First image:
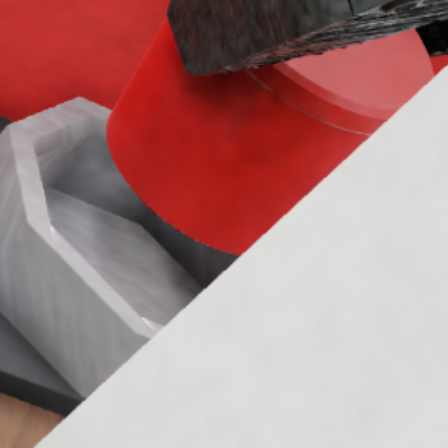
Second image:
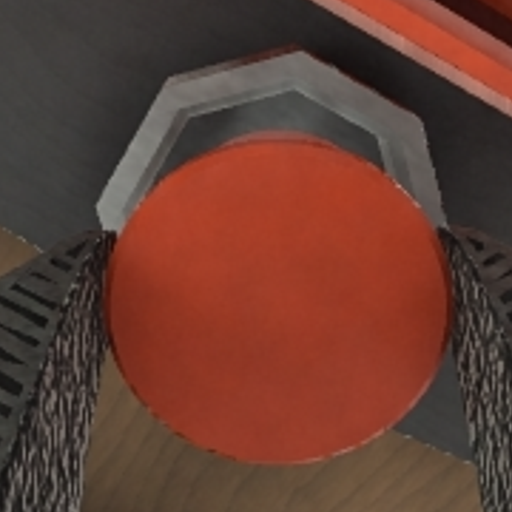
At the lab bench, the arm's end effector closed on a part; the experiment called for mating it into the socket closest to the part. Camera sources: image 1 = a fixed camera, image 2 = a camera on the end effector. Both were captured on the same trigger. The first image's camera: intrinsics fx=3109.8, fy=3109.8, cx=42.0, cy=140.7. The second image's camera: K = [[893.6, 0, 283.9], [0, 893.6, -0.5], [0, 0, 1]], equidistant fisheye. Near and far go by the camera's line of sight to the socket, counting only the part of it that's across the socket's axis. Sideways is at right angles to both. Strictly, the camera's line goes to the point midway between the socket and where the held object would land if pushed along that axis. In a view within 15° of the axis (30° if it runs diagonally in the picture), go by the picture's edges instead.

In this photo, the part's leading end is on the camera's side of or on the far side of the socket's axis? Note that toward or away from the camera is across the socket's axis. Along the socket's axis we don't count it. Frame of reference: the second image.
camera's side

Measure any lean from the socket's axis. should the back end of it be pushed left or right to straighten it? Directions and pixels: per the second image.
right

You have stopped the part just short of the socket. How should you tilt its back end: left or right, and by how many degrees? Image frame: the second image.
Right, 3°
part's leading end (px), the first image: (197, 176)
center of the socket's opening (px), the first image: (166, 233)
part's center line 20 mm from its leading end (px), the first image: (270, 83)
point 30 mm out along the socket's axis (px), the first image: (281, 93)
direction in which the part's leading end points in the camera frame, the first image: [-0.50, 0.69, 0.52]
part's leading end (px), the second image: (278, 235)
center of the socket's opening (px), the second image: (275, 229)
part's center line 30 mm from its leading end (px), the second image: (278, 305)
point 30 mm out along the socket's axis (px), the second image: (288, 292)
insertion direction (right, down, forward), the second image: [-0.06, -0.02, 1.00]
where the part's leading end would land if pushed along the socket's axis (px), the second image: (274, 217)
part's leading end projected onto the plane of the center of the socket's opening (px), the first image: (158, 223)
